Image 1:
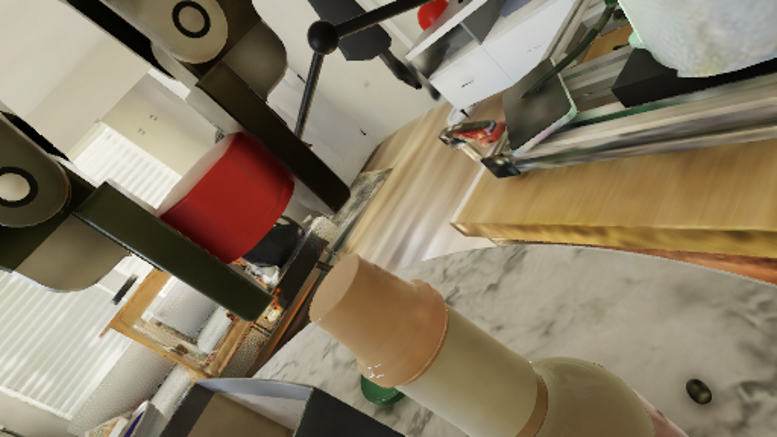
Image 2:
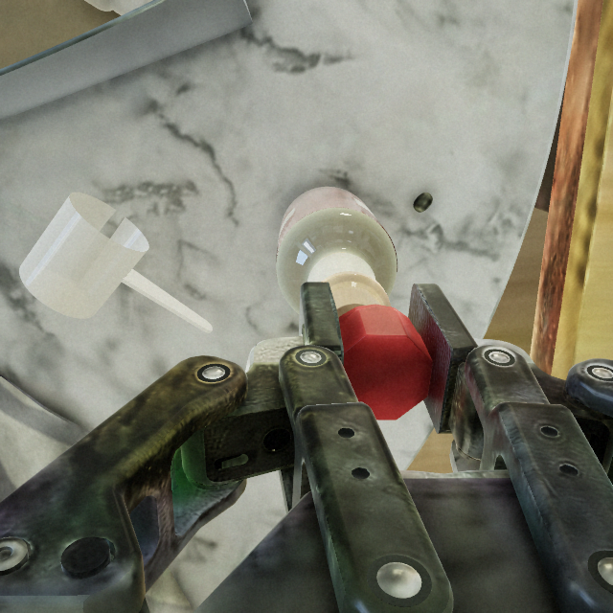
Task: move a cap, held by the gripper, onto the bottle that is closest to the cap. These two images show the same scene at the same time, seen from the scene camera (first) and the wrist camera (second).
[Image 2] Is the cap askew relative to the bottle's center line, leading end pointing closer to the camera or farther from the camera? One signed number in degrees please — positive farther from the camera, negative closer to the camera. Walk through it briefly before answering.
If it were straight, the cap would be seen about 20° from end-on
It's seen about 32° from end-on
Its rear end leans 32 - 20 = 12° farther from the camera, so its leading end points closer to the camera
Answer: -12

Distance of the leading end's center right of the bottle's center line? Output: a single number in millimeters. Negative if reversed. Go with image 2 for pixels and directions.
3.2

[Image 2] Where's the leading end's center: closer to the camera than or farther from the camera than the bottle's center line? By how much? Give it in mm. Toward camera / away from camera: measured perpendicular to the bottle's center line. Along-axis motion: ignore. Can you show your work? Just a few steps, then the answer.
Image 2: leading end at [371, 347], bottle at [354, 333]
Image 1: leading end at [254, 220], bottle at [333, 285]
Let g be the gap along the axis, d the offset away from image 2's camera, and s the offset to the right in image 2
s ≈ 3.2 mm
In image 2 it looks 4.3 mm out along the axis: 0.32 g + 0.95 d - 0.03 s = 4.3
In image 1 it looks 21.9 mm out along the axis: 0.94 g - 0.31 d + 0.12 s = 21.9
Solving: g = 22.0 mm, d = -2.8 mm
Answer: closer, 2.8 mm
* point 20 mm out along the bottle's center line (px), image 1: [258, 234]
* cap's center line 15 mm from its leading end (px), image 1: [195, 173]
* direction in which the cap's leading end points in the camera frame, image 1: [0.61, 0.62, 0.49]
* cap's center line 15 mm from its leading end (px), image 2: [381, 380]
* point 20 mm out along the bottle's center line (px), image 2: [361, 358]
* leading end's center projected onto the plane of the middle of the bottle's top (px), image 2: [362, 321]
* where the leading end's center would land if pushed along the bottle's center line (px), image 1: [334, 275]

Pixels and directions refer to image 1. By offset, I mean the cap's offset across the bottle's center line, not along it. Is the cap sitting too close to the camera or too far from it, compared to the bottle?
Too far

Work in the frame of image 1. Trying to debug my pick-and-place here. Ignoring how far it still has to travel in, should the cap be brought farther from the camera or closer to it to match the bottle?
Closer

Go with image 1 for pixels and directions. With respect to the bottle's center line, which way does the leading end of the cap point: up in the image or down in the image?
down

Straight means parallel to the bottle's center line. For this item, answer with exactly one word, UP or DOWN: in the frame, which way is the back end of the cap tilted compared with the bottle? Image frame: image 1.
UP
